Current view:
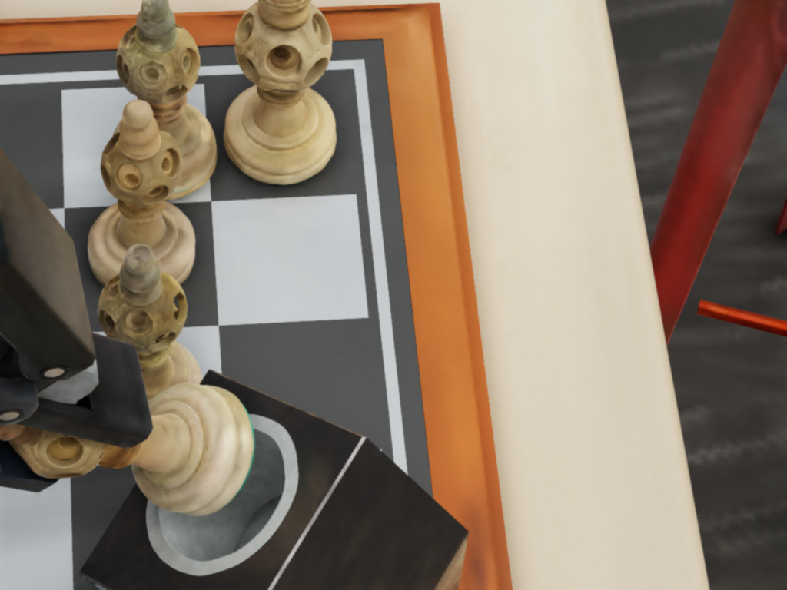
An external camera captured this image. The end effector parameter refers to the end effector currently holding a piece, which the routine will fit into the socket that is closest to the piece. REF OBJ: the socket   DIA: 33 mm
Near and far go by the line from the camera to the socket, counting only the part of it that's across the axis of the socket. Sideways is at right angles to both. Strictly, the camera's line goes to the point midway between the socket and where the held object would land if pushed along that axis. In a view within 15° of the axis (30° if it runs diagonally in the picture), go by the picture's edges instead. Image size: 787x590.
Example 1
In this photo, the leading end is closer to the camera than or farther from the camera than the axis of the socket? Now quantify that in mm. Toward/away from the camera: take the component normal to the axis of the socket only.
5.0 mm farther

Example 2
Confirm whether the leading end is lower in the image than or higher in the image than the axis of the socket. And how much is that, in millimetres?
5.1 mm higher

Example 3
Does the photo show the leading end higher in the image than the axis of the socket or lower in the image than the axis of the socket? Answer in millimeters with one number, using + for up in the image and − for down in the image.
5.1

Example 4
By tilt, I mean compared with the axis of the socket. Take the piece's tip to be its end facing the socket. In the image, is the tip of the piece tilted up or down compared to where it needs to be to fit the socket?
up

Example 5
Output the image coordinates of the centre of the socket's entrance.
x=221, y=492

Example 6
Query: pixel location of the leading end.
x=208, y=451

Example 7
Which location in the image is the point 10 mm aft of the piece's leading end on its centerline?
x=177, y=445

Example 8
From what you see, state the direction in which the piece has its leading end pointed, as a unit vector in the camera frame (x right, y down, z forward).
[0.62, 0.18, 0.76]

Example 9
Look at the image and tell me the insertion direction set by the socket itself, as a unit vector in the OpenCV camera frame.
[0.49, 0.49, 0.72]

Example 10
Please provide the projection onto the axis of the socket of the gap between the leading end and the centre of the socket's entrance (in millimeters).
6.4

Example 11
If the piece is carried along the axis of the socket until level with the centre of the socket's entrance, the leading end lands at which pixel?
x=223, y=464
